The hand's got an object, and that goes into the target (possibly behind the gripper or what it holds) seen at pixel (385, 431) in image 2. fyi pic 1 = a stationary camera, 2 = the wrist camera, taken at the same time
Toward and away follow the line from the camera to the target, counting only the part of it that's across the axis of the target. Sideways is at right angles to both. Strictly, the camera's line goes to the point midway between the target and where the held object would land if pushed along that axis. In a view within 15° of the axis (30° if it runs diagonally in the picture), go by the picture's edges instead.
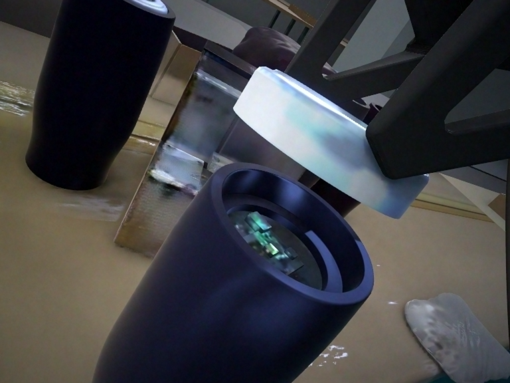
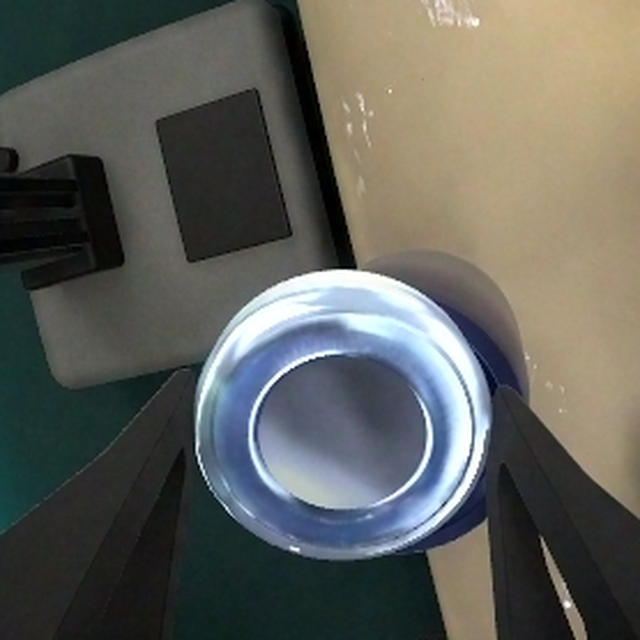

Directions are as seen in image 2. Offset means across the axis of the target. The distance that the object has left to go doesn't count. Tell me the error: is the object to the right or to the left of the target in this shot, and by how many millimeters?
To the left, 11.4 millimeters
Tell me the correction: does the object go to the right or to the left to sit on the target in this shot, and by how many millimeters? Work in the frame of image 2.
To the right, 11.4 millimeters
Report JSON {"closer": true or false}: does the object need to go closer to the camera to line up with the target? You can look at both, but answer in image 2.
{"closer": false}
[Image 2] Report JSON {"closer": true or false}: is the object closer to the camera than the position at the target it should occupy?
{"closer": true}
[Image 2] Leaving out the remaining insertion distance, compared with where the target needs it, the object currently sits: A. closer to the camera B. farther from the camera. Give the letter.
A
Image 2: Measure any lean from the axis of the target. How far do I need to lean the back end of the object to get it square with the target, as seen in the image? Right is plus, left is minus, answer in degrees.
-13°
